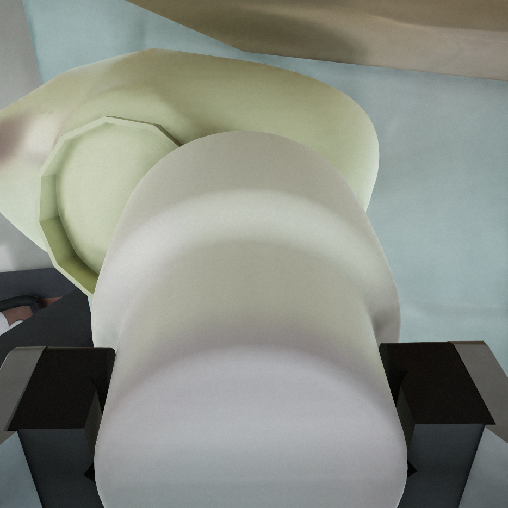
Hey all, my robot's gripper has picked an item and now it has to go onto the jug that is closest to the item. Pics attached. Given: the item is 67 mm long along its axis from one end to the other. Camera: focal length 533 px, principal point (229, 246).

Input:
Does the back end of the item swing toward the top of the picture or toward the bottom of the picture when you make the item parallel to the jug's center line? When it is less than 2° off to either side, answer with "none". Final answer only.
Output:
Up

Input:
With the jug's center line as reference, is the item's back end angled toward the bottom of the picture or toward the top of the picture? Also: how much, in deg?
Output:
10.5° down

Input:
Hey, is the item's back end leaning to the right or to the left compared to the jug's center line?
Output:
Right

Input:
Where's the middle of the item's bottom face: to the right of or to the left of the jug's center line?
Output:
Right

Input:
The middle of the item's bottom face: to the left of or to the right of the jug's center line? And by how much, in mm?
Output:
35.0 mm right

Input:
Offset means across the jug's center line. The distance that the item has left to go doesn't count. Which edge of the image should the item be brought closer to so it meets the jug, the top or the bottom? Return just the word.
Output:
top

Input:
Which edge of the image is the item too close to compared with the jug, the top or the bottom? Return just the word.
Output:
bottom
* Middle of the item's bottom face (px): (242, 250)
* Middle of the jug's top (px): (120, 216)
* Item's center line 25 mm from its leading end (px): (244, 306)
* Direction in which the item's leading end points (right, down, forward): [0.01, -0.42, 0.91]
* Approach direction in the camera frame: [0.24, -0.24, 0.94]
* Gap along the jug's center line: 8.5 mm
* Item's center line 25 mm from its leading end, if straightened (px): (214, 283)
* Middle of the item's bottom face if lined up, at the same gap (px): (105, 223)
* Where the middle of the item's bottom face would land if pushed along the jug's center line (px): (249, 242)
